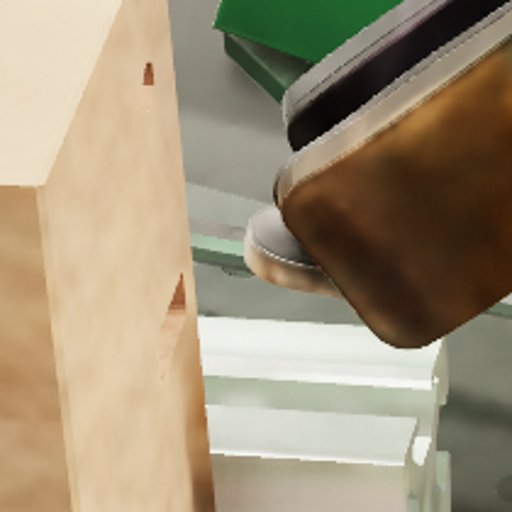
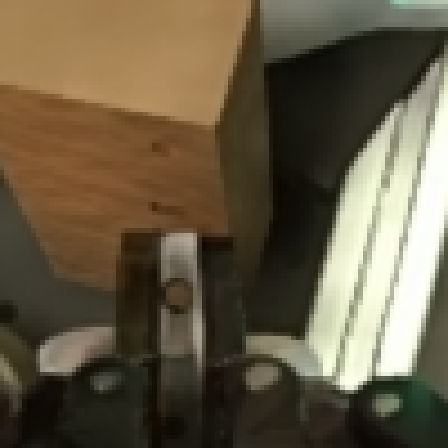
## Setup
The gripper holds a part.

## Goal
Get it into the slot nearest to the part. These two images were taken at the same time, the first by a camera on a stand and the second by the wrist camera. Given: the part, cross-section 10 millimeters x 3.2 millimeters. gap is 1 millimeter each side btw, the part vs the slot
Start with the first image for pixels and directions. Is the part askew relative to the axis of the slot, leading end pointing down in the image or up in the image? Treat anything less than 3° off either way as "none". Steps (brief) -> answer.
Leading end at [245, 239]
10 mm back along its center line: [349, 259]
If it were straight, that would be at [350, 244]
The difference has a component of 14.7 px down in the image
At about 10.63 px/mm, that's 14.7 / 10.63 = 1.4 mm
Its back end leans asin(1.4 / 10) = 8° that way, so its leading end points up in the image
Final answer: Up
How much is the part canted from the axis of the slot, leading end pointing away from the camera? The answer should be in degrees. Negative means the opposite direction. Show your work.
If it were straight, the part would be seen about 78° from end-on
It's seen about 97° from end-on
Its back end leans 97 - 78 = 19° away from the camera, so its leading end points towards the camera
Final answer: -19
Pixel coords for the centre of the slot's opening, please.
[172, 326]
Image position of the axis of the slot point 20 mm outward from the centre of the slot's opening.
[379, 337]
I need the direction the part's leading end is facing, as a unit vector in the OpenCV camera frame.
[-0.97, -0.18, -0.17]
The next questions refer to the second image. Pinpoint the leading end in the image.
[180, 232]
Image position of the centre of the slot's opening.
[180, 212]
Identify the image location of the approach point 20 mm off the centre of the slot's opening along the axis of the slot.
[151, 306]
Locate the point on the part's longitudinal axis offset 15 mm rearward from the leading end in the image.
[177, 312]
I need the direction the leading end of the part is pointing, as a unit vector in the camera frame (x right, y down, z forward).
[0.03, -0.98, 0.22]
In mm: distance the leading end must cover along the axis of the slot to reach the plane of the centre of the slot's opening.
7.2 mm
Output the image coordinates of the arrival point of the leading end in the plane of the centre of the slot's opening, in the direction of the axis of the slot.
[190, 197]
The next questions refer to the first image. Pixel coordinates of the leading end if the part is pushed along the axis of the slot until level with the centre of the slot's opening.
[171, 235]
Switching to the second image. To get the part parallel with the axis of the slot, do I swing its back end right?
No
